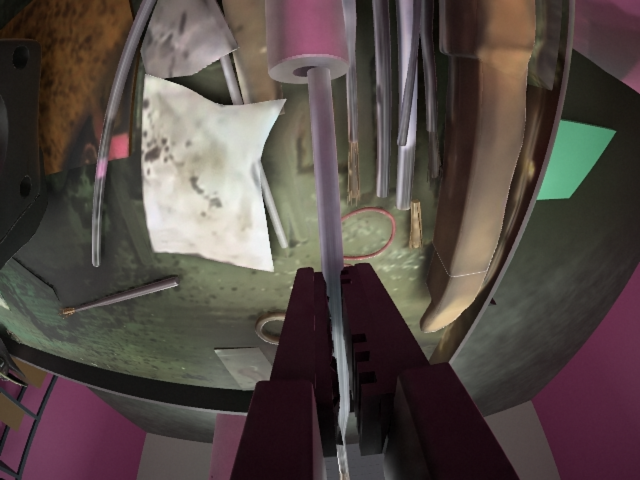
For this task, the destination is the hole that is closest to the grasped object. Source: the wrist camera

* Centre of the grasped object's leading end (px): (318, 71)

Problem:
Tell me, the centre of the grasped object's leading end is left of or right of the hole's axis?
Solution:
Right

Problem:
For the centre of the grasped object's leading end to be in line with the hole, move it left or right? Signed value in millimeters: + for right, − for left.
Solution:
-2
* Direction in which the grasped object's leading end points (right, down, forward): [-0.08, -0.97, -0.22]
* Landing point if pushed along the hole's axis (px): (318, 67)

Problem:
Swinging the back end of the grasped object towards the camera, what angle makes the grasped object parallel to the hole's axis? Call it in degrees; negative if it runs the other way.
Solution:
-1
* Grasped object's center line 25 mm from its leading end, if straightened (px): (327, 183)
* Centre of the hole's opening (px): (309, 71)
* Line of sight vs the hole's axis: 70 degrees
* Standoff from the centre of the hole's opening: 1 mm

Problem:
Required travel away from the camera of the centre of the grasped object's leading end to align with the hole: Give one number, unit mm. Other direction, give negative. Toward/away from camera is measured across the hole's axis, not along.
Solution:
2
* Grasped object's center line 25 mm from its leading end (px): (327, 184)
